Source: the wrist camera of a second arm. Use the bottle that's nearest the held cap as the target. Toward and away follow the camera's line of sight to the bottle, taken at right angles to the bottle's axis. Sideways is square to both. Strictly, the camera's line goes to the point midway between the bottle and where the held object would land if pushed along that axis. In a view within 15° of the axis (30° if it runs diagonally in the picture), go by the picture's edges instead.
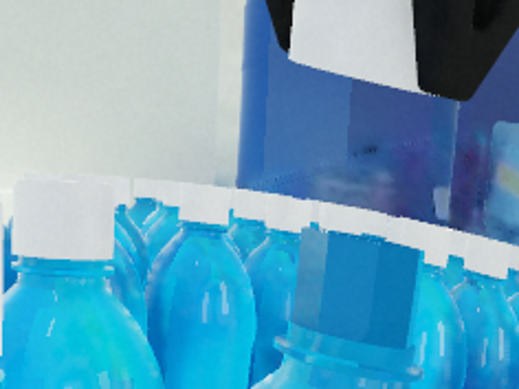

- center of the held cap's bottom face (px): (368, 75)
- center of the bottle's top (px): (364, 237)
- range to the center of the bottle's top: 20.0 cm
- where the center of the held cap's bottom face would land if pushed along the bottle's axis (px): (355, 236)
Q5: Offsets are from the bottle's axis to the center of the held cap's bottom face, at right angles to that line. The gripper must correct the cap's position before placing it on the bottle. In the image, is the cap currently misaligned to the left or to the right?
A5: To the left
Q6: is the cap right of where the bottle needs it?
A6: no
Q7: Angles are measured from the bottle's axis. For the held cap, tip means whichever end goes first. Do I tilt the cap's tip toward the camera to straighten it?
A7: Yes.
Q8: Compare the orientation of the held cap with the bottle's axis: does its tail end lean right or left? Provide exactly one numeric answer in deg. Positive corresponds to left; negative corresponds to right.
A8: -4.0
